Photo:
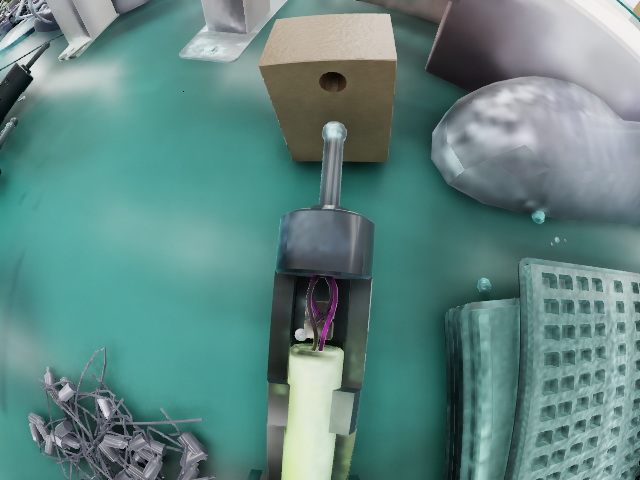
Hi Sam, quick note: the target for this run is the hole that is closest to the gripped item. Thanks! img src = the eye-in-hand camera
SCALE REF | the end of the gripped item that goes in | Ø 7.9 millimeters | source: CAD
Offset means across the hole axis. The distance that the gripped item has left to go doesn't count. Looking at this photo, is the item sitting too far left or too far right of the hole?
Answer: It's sitting too far right.
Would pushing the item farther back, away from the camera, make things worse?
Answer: Yes
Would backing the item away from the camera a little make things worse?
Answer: Yes
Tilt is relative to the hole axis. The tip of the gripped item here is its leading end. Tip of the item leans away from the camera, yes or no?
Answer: No
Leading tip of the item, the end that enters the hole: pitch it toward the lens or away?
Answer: Away
